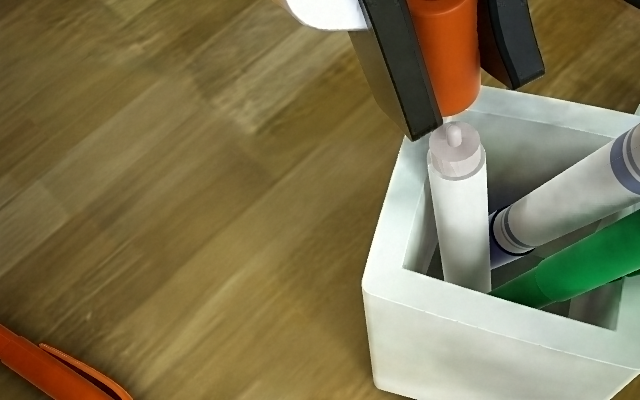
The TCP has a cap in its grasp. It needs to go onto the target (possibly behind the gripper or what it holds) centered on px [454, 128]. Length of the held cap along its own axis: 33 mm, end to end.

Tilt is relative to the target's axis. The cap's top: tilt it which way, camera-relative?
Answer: Away from the camera.

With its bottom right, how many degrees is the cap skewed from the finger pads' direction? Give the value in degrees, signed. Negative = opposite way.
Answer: 0

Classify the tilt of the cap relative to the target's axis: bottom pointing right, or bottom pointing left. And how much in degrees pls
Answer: right, 5°

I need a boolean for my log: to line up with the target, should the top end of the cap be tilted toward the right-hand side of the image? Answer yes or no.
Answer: yes

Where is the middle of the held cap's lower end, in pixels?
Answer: [442, 85]

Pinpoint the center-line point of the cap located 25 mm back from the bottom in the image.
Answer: [436, 10]

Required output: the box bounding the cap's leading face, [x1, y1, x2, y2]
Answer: [405, 54, 480, 117]

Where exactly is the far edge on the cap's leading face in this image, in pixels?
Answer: [445, 54]

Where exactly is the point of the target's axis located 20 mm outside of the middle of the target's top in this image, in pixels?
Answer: [459, 75]

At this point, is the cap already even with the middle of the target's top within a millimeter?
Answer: no

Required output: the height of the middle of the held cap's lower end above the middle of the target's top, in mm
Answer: 15.6 mm

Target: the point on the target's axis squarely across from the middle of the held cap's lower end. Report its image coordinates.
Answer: [458, 87]

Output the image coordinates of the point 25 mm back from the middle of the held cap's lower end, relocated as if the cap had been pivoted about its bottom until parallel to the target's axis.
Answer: [448, 3]

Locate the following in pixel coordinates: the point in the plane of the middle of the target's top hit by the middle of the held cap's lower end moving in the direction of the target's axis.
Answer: [439, 125]

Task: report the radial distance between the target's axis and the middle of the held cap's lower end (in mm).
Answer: 3.3 mm
